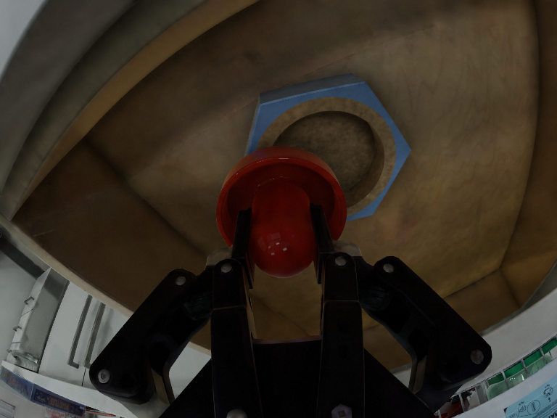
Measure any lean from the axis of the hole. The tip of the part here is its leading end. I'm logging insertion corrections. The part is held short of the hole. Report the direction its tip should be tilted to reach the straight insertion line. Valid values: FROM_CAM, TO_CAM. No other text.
TO_CAM

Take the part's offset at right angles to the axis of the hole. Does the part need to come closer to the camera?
Yes.

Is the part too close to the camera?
No.

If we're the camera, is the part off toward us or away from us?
away from us

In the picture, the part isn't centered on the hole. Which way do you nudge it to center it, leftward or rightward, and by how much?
Rightward, 33 mm

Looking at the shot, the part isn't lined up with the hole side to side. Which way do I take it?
Right

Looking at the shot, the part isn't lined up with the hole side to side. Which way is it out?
Left
